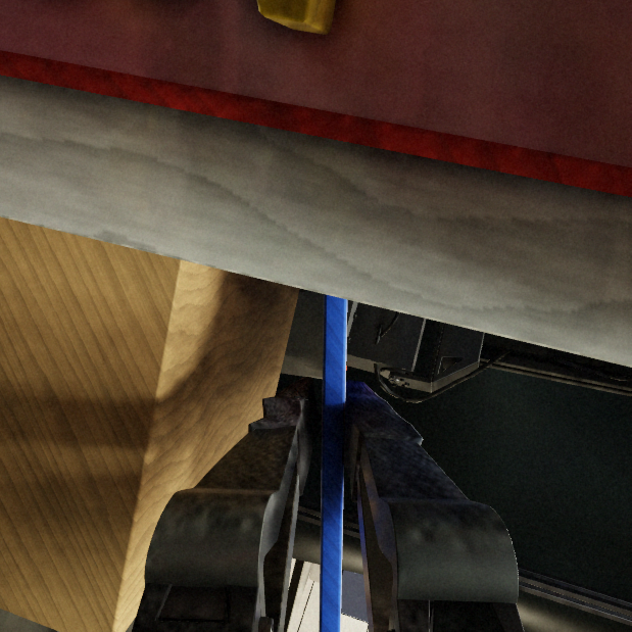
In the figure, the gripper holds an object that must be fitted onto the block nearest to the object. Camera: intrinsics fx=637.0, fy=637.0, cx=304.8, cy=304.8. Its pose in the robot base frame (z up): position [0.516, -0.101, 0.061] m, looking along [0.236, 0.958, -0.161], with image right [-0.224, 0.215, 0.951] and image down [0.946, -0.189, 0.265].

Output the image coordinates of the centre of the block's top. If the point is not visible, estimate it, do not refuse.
[242, 368]
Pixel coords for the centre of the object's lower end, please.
[326, 344]
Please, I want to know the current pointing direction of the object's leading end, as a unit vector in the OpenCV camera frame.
[-1.00, -0.02, 0.04]
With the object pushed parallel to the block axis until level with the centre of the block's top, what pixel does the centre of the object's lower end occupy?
[255, 324]
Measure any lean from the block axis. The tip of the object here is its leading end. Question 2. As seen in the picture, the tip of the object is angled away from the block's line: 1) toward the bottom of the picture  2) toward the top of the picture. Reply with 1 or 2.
1
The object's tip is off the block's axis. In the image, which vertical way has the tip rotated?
Down
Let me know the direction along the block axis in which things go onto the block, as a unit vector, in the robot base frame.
[0.00, 0.00, -1.00]
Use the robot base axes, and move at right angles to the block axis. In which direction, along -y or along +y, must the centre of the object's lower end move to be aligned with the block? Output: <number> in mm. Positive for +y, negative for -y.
-5.6
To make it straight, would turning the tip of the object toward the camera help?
No
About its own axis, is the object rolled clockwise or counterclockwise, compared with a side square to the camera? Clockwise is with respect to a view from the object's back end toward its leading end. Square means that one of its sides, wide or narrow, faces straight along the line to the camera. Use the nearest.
counterclockwise
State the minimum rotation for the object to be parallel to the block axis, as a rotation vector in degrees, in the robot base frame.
[10, 13, 0]
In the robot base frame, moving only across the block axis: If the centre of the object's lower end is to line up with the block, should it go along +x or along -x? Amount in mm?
+x, 17.0 mm
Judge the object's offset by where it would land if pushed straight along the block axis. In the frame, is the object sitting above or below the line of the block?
Above
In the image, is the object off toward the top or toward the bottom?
Top
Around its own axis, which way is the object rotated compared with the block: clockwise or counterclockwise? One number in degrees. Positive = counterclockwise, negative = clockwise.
-2
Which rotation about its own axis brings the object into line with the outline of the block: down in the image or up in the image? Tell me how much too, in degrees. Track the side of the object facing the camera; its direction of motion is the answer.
down, 2 degrees
